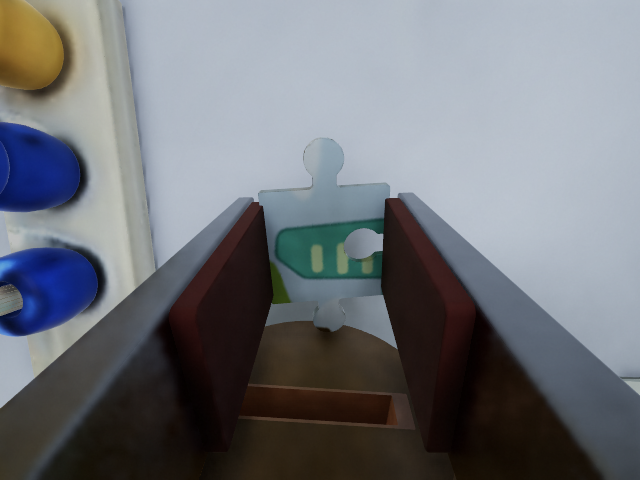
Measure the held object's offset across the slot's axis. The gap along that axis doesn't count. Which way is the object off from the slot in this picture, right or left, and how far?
Right, 3.0 mm

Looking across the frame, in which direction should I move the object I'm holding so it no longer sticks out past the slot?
To the left.

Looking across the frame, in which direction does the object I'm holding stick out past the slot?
To the right.

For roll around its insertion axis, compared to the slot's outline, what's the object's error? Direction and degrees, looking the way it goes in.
Counterclockwise 7°

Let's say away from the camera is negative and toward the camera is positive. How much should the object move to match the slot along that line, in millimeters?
+23.1 mm

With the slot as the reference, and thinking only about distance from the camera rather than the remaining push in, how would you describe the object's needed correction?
Closer to the camera

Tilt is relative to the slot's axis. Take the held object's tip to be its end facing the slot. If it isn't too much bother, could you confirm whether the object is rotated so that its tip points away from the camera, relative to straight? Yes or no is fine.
Yes

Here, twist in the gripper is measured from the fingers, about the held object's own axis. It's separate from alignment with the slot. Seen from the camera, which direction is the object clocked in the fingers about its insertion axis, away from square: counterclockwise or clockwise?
counterclockwise

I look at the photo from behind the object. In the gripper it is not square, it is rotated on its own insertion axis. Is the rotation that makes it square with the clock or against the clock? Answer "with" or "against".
with

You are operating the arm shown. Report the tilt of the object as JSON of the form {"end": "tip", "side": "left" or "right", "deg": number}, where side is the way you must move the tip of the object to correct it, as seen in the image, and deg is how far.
{"end": "tip", "side": "left", "deg": 5}
